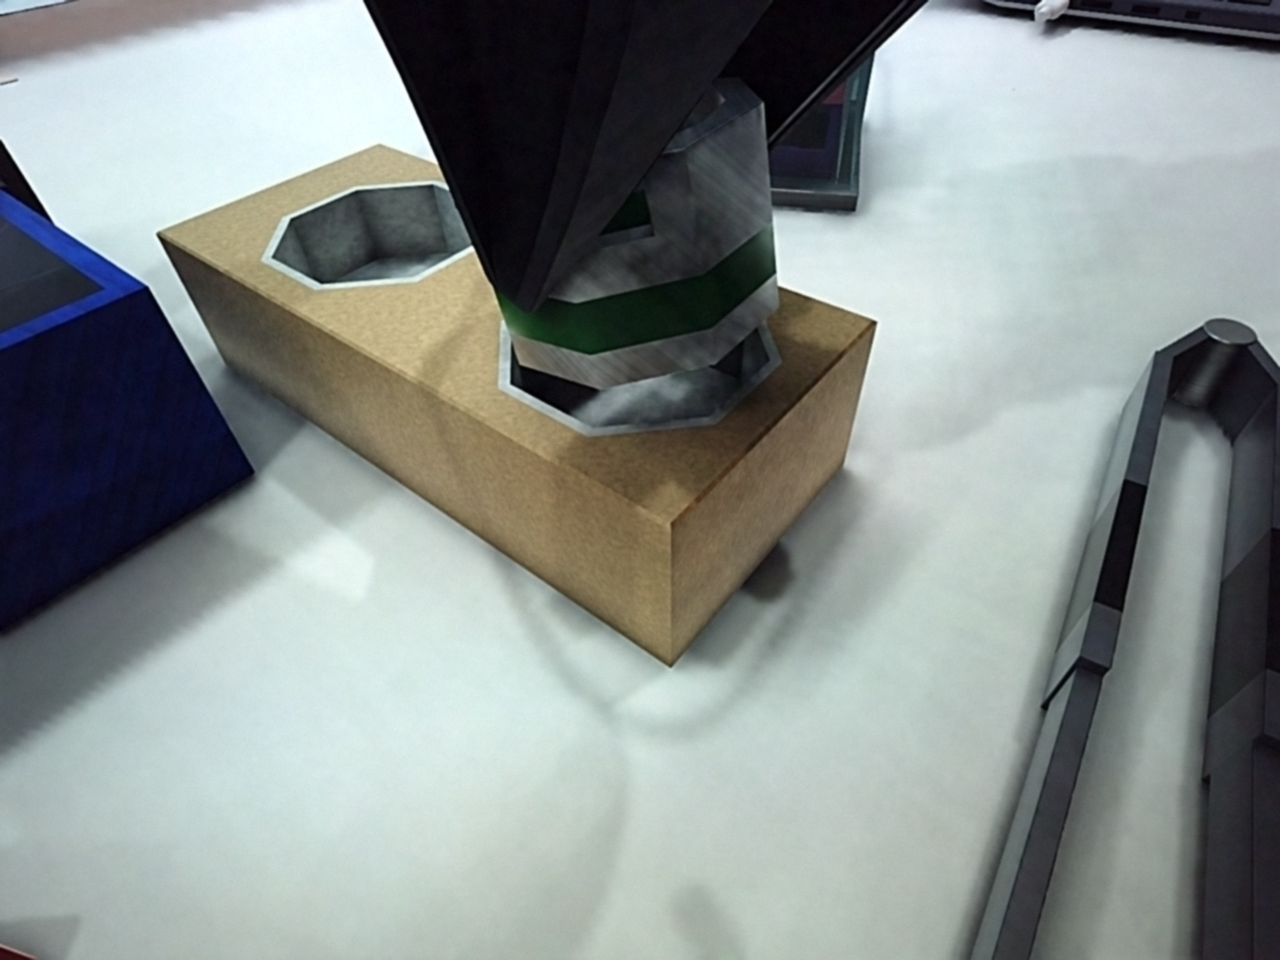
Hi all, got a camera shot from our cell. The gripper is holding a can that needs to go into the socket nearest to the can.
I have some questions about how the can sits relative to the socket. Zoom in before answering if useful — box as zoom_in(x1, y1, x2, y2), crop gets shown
zoom_in(420, 130, 870, 580)
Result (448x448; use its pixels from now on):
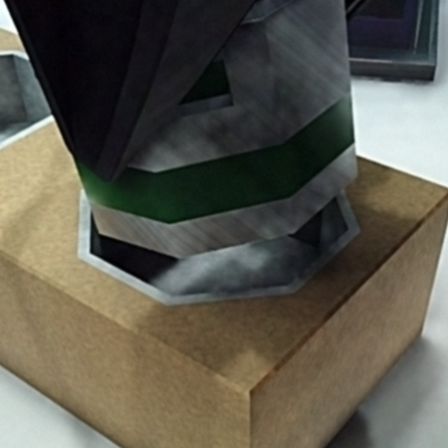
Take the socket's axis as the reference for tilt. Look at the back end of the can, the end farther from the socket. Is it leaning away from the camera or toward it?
Away
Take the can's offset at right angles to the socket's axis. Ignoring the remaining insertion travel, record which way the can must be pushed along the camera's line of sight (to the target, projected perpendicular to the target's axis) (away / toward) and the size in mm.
Away, 2.2 mm
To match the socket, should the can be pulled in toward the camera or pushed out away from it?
Pushed out
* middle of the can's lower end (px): (222, 182)
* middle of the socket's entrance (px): (214, 210)
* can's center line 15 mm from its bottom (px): (203, 94)
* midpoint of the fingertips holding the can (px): (205, 111)
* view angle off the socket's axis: 55°
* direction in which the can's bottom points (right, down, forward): [0.19, 0.75, 0.64]
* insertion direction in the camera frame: [0.03, 0.70, 0.71]
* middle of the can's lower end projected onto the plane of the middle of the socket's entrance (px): (223, 217)
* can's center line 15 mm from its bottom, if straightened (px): (219, 96)
